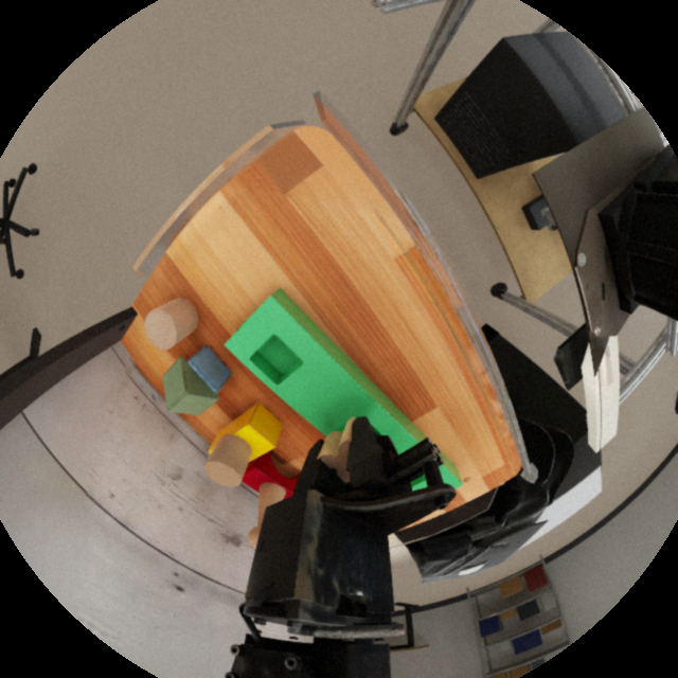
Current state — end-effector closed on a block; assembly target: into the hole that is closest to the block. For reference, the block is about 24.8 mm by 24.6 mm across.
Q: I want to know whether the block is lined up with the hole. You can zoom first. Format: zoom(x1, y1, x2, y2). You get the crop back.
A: zoom(280, 360, 430, 510)
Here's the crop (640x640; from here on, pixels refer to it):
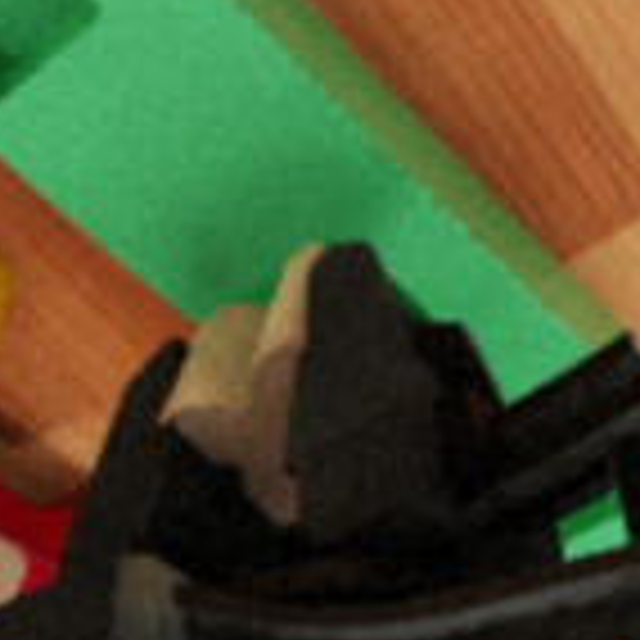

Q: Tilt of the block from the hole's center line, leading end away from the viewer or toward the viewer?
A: Away

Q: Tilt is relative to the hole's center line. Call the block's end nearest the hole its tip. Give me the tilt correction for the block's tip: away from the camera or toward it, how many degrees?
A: Toward the camera, 10°

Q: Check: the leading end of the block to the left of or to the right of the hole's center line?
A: Left

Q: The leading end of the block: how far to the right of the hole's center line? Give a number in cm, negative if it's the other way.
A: -0.29

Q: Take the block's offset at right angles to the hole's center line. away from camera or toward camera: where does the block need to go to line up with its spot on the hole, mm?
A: away from camera, 15.0 mm

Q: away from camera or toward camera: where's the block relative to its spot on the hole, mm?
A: toward camera, 15.0 mm

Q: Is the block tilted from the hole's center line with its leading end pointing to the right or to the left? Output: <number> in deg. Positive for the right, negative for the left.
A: 9

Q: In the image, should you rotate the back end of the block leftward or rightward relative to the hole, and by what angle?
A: Rightward, 9°

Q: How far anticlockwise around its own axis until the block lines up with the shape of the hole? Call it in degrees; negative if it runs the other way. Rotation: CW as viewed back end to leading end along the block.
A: -2
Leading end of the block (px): (310, 338)
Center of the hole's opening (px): (328, 315)
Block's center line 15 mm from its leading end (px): (294, 399)
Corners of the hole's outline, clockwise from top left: (219, 308), (338, 230), (436, 318), (319, 389)
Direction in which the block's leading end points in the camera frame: [0.19, -0.21, 0.96]
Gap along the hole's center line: 2.14 cm
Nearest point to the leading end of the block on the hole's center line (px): (331, 407)
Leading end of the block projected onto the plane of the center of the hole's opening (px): (309, 247)
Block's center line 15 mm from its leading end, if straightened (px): (311, 413)
